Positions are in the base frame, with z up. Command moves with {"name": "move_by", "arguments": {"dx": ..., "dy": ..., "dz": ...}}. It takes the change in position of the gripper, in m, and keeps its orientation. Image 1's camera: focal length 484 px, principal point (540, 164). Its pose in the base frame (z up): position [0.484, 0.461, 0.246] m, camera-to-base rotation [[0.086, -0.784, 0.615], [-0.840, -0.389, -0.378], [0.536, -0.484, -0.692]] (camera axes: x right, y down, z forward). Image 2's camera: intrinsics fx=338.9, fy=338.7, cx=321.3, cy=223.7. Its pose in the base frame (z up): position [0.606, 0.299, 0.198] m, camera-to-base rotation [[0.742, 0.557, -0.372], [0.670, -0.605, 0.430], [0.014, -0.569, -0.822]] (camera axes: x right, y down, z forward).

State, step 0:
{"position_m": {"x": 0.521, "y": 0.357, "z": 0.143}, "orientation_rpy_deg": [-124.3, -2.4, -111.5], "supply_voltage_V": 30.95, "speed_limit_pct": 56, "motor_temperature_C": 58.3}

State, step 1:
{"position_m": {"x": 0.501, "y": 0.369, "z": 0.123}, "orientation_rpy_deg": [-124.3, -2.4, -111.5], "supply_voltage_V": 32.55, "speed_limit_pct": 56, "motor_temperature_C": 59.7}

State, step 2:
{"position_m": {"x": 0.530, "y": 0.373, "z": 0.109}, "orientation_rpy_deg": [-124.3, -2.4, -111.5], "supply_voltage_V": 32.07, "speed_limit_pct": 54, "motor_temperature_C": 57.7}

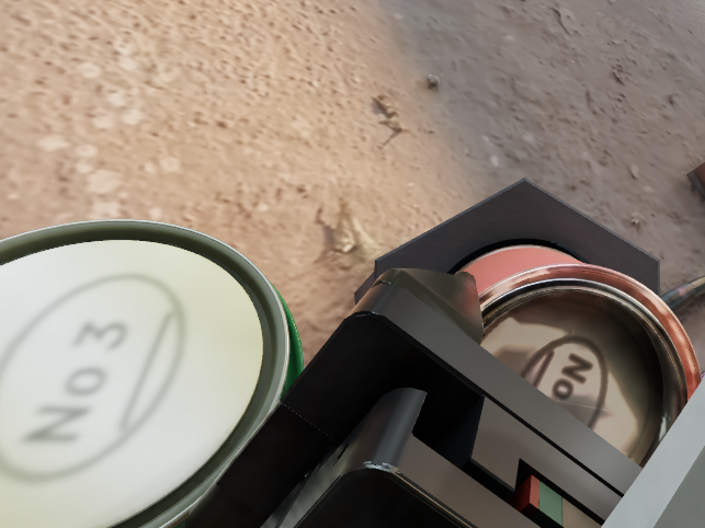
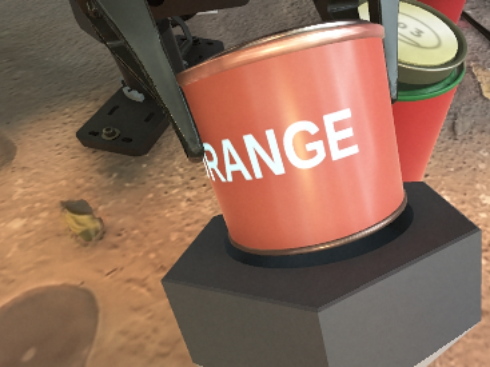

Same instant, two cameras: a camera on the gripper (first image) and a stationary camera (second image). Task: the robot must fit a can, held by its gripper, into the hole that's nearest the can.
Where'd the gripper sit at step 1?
{"x": 0.501, "y": 0.369, "z": 0.123}
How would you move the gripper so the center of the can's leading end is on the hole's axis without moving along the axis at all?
{"name": "move_by", "arguments": {"dx": 0.000, "dy": 0.000, "dz": 0.000}}
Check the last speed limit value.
54%
